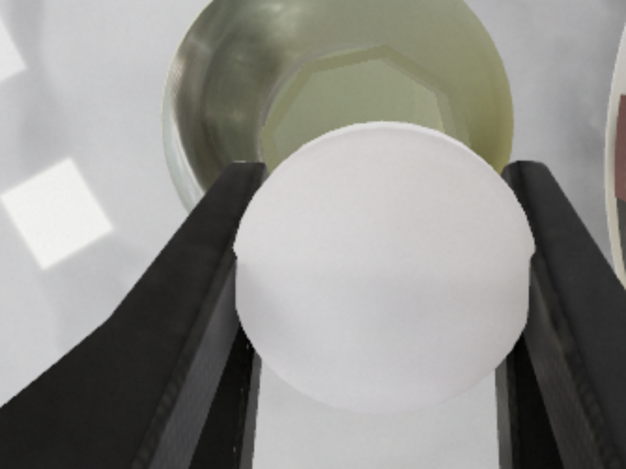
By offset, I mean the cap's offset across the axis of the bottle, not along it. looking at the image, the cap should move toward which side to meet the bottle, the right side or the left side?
the left side
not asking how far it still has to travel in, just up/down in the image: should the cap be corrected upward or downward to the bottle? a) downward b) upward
b
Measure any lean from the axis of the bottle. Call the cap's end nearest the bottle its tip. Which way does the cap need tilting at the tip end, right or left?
Left
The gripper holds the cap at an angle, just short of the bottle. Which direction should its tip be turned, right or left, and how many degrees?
Left, 6 degrees
